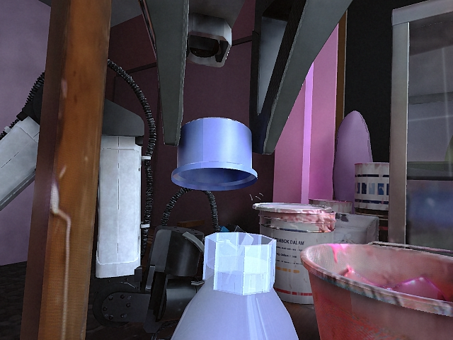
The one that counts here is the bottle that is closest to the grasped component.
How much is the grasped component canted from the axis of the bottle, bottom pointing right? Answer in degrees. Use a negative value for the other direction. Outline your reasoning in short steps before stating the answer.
Bottom at [214, 180]
20 mm back along its center line: [214, 133]
If it were straight, that would be at [217, 129]
The difference has a component of 3.0 px left
At about 2.49 px/mm, that's 3.0 / 2.49 = 1.2 mm
Its top leans asin(1.2 / 20) = 3° that way, so its bottom points right
=> 3

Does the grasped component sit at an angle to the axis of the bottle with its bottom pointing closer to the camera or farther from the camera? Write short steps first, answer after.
Bottom at [214, 180]
20 mm back along its center line: [214, 133]
If it were straight, that would be at [217, 129]
The difference has a component of 2.5 px farther from the camera
At about 0.5 px/mm, that's 2.5 / 0.5 = 5.0 mm
Its top leans asin(5.0 / 20) = 14° that way, so its bottom points closer to the camera
=> closer

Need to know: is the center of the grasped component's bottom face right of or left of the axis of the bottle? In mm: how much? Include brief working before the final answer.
Bottom at [214, 180], bottle at [241, 238]
Gap along the axis ≈ 21.6 mm
Pushed straight on, it lands at [211, 237]
Its miss has a component of 29.7 px left
Scale that way ≈ 2.59 px/mm
Offset = 29.7 / 2.59 = 11.5 mm
=> 11.5 mm left

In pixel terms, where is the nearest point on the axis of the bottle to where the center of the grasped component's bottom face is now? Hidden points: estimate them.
[243, 182]

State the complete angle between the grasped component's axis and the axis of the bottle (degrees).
15
